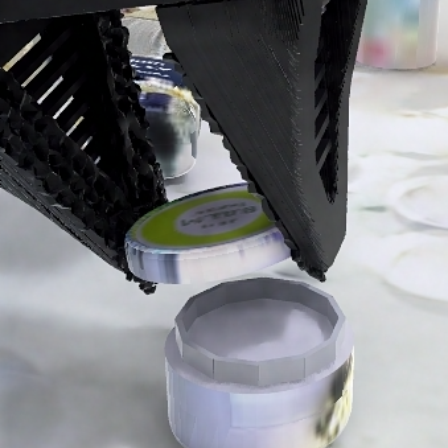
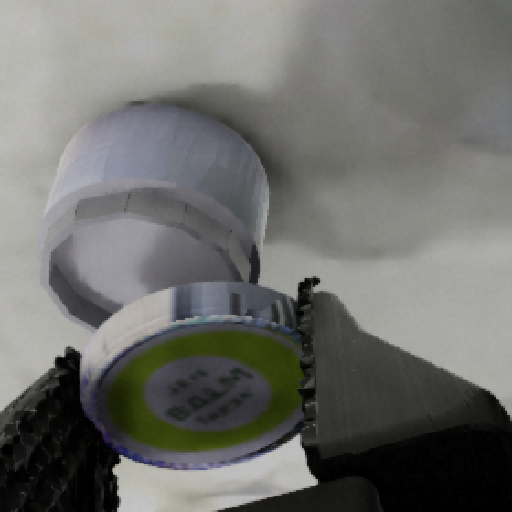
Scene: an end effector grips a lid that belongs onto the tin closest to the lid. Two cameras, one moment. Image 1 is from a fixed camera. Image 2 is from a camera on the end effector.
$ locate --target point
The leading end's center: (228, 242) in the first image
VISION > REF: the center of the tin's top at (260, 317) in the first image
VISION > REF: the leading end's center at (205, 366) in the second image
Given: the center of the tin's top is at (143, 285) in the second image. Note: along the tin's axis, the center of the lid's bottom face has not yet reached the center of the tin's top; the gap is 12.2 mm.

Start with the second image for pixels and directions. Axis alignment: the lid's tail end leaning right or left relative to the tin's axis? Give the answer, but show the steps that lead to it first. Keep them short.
Leading end at (205, 366)
10 mm back along its center line: (209, 415)
If it were straight, that would be at (196, 416)
The difference has a component of 12.5 px right
At about 6.29 px/mm, that's 12.5 / 6.29 = 2.0 mm
Its tail end leans asin(2.0 / 10) = 12° that way, so its leading end points left
=> right
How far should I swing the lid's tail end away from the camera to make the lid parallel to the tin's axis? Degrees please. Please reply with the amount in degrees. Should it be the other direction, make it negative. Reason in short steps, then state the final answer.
Leading end at (205, 366)
10 mm back along its center line: (209, 415)
If it were straight, that would be at (196, 416)
The difference has a component of 2.3 px towards the camera
At about 3.55 px/mm, that's 2.3 / 3.55 = 0.6 mm
Its tail end leans asin(0.6 / 10) = 3° that way, so its leading end points away from the camera
=> 3
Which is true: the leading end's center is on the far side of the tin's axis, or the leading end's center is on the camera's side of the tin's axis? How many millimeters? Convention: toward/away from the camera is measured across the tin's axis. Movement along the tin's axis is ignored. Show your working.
The second image: leading end at (205, 366), tin at (143, 285)
The first image: leading end at (228, 242), tin at (260, 317)
Let g be the gap along the axis, d the offset away from the second image's camera, and s the offset to the right in the second image
s ≈ 12.7 mm
In the second image it looks 10.8 mm out along the axis: 0.77 g + 0.63 d - 0.03 s = 10.8
In the first image it looks -6.7 mm across the axis (right is positive): 0.73 d - 0.68 s = -6.7
Solving: g = 12.4 mm, d = 2.7 mm
=> far side, 2.7 mm
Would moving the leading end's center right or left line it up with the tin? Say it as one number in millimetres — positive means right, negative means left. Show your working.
Leading end at (205, 366), tin at (143, 285)
Gap along the axis ≈ 12.2 mm
Pushed straight on, it lands at (214, 309)
Its miss has a component of 74.7 px right
Scale that way ≈ 5.9 px/mm
Offset = 74.7 / 5.9 = 12.7 mm
=> -12.7
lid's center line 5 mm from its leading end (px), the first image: (223, 221)
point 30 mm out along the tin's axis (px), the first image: (259, 188)
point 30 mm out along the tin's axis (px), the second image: (109, 435)
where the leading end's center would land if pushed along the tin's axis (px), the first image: (229, 292)
